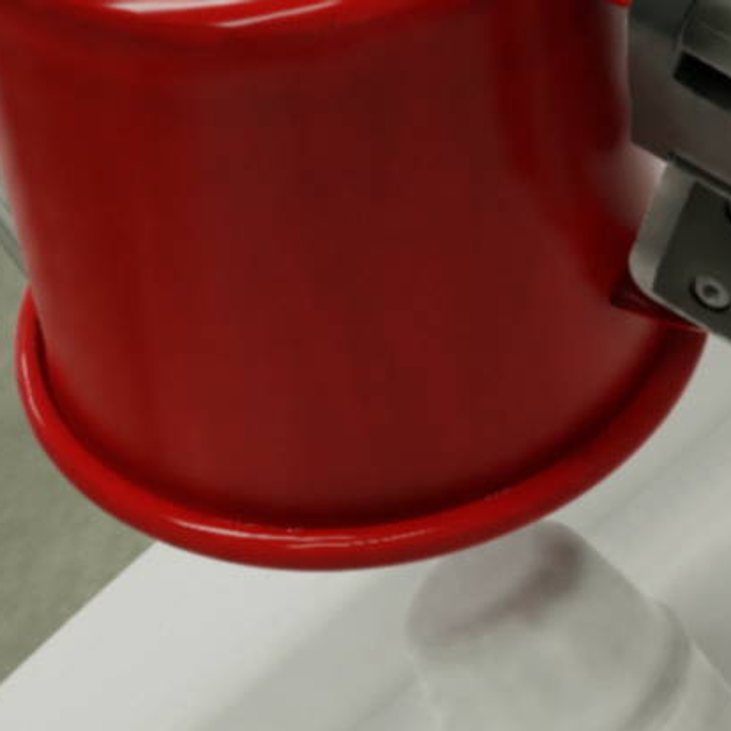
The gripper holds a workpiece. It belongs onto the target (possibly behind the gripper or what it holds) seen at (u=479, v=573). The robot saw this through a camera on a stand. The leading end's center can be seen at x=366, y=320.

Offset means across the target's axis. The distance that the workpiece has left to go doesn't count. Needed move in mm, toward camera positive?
10.3 mm
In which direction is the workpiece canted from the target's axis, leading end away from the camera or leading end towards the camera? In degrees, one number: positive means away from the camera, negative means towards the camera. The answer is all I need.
21
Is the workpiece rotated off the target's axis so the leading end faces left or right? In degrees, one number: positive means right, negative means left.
-18
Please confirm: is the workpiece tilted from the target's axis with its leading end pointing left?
yes
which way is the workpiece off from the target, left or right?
right
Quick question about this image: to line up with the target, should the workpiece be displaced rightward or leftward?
It should be displaced leftward.
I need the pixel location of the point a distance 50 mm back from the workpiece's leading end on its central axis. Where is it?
x=311, y=17
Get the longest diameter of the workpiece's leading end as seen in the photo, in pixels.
693 px
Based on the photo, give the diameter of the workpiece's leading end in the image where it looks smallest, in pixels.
472 px
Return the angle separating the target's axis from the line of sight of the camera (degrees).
60 deg
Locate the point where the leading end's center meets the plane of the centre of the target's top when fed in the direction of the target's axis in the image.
x=499, y=514
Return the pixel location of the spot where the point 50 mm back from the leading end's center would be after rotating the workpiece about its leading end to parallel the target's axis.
x=156, y=16
